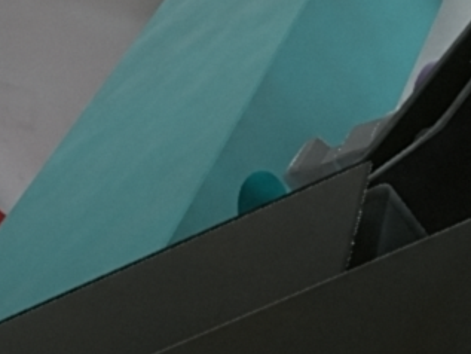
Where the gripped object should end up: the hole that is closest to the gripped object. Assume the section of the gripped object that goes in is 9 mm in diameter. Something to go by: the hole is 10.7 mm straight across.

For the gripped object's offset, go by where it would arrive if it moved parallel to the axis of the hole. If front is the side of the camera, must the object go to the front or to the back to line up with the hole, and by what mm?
To the back, 6.7 mm.
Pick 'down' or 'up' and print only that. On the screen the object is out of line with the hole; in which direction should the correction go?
down
